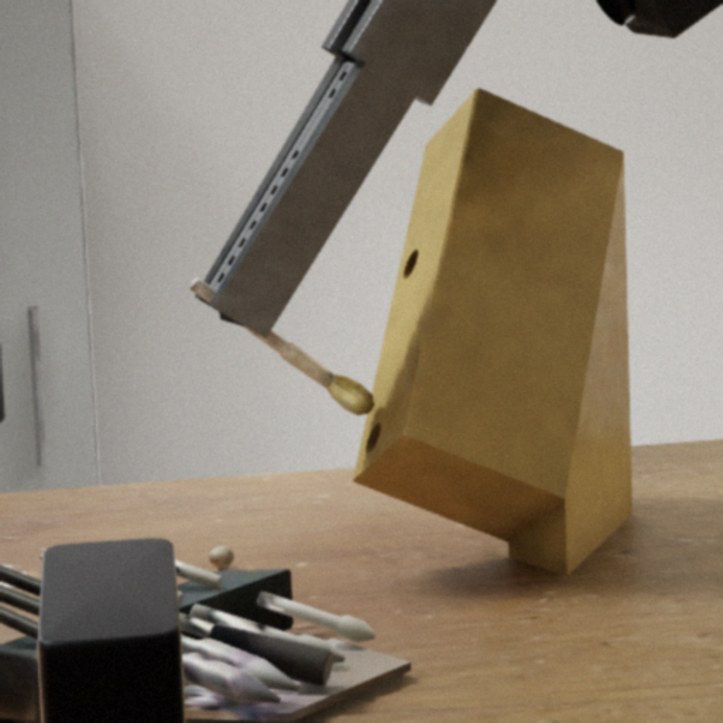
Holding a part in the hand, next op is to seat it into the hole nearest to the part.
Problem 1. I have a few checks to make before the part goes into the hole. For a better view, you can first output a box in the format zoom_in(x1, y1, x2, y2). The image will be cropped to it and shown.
zoom_in(200, 280, 410, 490)
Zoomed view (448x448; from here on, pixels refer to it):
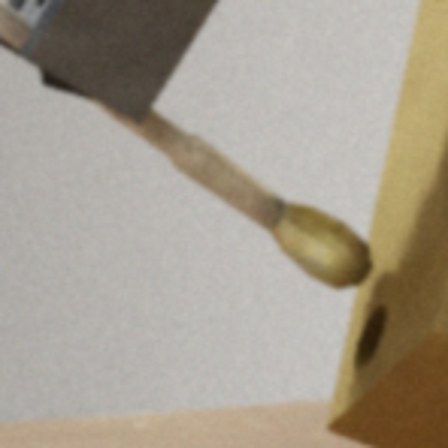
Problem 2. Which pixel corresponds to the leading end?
[364, 275]
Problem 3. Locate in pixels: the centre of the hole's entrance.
[370, 337]
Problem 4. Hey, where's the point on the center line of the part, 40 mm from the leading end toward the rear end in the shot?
[30, 39]
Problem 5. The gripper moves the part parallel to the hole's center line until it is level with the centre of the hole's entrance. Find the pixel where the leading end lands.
[378, 281]
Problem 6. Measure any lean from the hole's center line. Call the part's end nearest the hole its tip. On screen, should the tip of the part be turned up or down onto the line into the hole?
up
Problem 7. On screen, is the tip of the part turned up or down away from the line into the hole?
down
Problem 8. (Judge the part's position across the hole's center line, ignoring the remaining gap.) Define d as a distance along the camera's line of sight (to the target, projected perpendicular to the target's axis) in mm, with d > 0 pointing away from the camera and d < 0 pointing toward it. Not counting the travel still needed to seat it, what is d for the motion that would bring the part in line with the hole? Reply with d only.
-5
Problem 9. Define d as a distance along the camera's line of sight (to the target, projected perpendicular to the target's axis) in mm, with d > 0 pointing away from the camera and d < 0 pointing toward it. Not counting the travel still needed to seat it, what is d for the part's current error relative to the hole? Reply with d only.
5
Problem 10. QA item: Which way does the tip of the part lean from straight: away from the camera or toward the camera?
The tip leans 6° away from the camera.
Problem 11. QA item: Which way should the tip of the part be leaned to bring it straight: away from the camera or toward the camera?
The tip should be leaned 6° toward the camera.
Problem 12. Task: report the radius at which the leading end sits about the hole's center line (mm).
7 mm
